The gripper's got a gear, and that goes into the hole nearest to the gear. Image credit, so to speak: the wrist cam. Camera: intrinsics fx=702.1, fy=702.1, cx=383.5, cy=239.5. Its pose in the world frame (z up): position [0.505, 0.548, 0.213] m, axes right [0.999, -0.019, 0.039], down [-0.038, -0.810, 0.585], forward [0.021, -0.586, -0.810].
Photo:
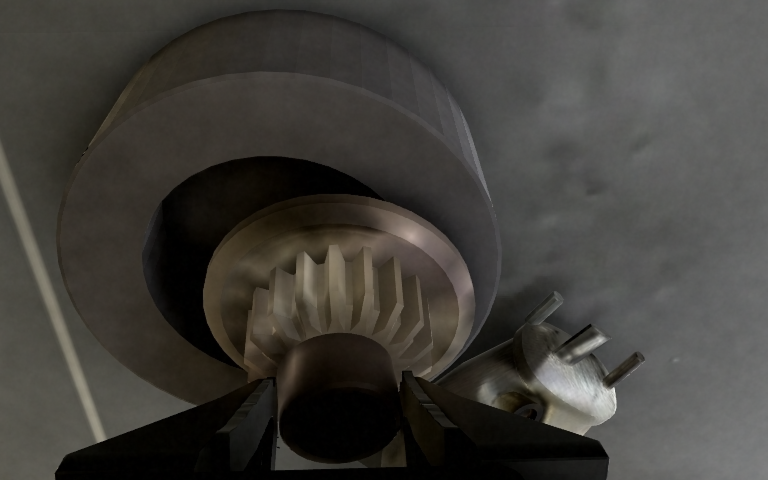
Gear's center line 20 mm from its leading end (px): (340, 350)
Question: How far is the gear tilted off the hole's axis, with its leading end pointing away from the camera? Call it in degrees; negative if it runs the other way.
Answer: -4
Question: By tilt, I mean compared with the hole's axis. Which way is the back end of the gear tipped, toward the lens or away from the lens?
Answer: Away from the lens
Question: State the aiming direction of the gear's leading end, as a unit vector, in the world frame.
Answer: [0.00, 0.06, -1.00]
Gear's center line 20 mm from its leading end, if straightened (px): (340, 347)
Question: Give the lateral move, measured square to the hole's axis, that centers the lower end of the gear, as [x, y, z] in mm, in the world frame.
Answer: [-16.7, 5.7, 0.0]
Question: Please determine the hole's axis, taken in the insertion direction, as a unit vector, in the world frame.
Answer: [0.00, 0.00, -1.00]
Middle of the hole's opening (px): (284, 279)
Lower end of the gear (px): (341, 299)
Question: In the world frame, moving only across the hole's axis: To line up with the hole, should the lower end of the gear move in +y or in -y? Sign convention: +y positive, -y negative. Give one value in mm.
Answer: 6
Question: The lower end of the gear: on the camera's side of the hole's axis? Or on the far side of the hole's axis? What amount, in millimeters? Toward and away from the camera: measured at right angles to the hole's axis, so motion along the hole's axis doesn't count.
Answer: 4 mm to the far side
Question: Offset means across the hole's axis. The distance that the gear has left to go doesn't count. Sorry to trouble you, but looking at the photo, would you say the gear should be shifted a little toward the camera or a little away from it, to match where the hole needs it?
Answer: toward
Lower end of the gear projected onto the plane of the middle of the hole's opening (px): (341, 292)
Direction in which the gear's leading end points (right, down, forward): [-0.04, -0.63, 0.77]
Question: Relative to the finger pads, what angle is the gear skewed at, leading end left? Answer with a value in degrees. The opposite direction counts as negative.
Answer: -1
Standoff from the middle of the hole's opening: 4 mm
